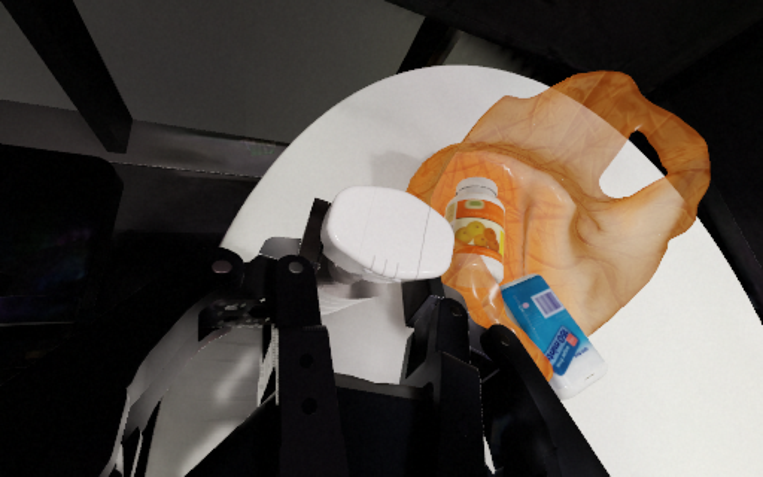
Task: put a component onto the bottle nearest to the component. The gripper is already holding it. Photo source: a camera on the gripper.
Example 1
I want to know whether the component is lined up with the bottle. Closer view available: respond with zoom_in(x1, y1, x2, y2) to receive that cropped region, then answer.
zoom_in(290, 140, 460, 310)
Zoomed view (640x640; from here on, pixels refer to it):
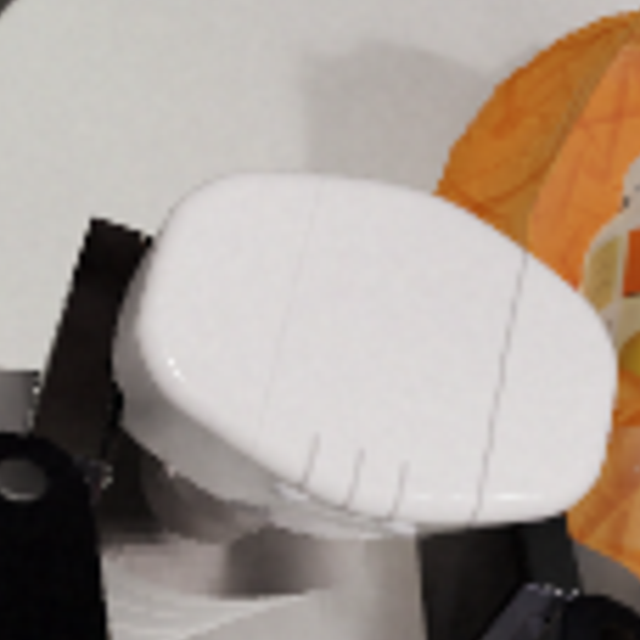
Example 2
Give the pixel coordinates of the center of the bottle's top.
(238, 451)
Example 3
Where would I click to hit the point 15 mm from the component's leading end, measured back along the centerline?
(377, 358)
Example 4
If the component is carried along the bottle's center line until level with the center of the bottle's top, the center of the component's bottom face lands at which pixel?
(268, 431)
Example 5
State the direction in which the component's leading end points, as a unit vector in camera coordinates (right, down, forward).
[-0.35, 0.20, 0.92]
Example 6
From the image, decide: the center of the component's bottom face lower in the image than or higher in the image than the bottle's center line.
higher
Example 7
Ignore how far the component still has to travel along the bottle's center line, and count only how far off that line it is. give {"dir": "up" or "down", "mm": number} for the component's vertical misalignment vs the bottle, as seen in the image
{"dir": "up", "mm": 3}
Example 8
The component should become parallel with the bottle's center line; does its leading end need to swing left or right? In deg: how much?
3° left
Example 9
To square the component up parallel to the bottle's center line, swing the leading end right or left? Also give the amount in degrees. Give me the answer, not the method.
3° left
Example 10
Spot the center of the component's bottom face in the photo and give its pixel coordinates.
(323, 388)
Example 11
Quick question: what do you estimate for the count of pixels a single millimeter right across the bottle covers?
8.1
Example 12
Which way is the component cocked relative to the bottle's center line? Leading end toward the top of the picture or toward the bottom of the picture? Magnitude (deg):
7° up
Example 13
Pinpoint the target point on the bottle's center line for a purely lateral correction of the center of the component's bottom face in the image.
(291, 409)
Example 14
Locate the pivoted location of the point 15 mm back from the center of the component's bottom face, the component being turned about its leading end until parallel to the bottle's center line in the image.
(384, 341)
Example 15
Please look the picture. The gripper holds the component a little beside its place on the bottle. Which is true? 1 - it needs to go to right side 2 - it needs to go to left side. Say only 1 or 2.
2
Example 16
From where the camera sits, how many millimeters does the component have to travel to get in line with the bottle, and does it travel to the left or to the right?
4 mm, to the left
